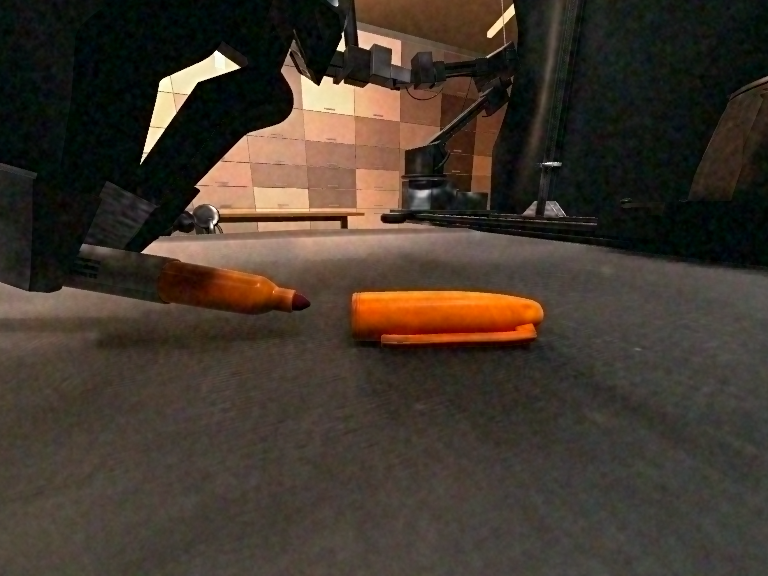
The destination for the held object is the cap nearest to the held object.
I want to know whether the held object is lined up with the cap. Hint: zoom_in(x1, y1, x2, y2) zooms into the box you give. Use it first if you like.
zoom_in(220, 230, 390, 400)
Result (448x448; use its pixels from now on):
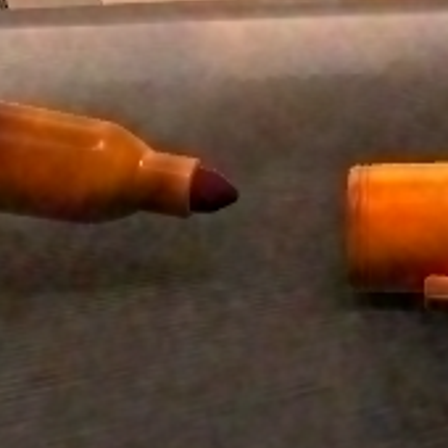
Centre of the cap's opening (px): (351, 227)
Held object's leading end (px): (238, 196)
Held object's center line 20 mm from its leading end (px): (45, 164)
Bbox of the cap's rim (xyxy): [347, 174, 356, 282]
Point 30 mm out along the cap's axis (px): (62, 231)
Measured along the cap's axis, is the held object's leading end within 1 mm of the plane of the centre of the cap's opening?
No
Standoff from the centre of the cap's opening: 12 mm
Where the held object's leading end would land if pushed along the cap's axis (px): (352, 195)
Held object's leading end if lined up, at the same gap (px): (236, 229)
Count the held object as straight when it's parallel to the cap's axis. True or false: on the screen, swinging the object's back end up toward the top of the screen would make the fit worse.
True
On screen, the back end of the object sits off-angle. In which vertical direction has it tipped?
Up
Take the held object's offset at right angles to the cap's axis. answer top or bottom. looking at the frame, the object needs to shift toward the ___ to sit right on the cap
bottom
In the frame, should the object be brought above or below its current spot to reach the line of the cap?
Below
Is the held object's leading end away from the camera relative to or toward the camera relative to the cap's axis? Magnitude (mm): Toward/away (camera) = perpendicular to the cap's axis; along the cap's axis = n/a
Unclear from this view: somewhere between 9 mm toward and 4 mm away. I'd look again from closer, or from another side.
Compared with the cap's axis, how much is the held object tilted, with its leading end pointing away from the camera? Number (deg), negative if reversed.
4
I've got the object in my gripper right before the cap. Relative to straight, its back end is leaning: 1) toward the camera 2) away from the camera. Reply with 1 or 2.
1
